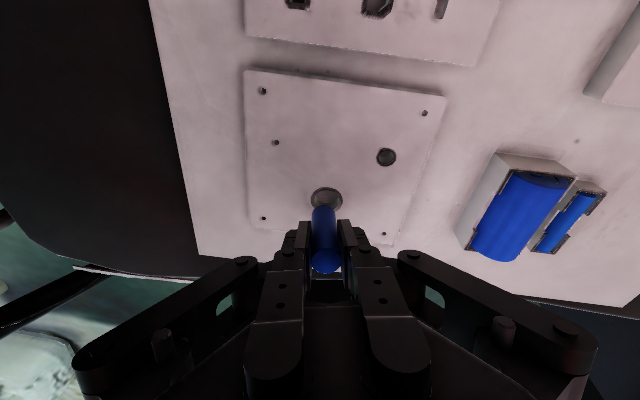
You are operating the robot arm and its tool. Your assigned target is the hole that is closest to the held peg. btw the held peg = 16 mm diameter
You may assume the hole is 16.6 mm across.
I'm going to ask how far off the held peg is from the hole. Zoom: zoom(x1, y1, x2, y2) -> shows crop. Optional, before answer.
zoom(250, 140, 410, 300)
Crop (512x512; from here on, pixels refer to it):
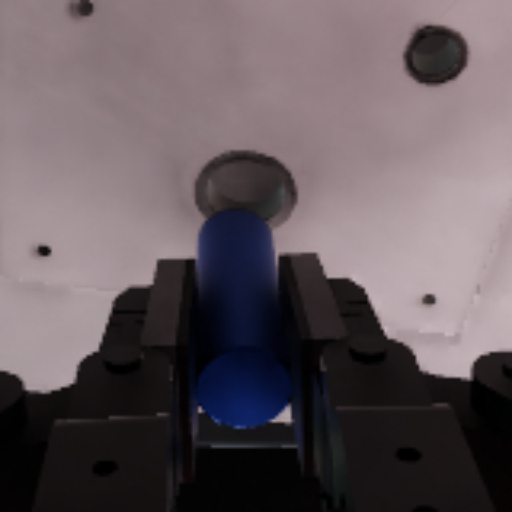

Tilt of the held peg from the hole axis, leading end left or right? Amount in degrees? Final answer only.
Left, 4°

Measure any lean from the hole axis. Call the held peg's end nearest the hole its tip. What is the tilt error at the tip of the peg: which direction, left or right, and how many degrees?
Left, 4°

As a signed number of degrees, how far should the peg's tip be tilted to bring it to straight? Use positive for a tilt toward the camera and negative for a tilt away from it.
+10°

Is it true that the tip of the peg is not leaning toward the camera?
Yes

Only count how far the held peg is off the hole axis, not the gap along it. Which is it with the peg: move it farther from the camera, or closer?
Move it closer to the camera, 4.9 mm.

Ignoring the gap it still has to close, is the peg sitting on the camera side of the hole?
No

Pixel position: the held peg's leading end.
(235, 241)

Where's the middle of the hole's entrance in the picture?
(245, 193)

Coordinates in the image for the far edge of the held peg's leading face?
(233, 274)

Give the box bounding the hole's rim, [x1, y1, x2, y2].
[206, 160, 284, 225]

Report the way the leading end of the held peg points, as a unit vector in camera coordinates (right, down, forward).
[-0.02, -0.42, 0.91]

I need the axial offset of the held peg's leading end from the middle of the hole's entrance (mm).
10.7 mm

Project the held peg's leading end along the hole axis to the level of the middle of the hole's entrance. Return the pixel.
(237, 211)

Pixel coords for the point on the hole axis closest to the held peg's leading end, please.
(243, 223)

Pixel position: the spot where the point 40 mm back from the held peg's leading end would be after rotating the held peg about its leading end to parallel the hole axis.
(223, 384)
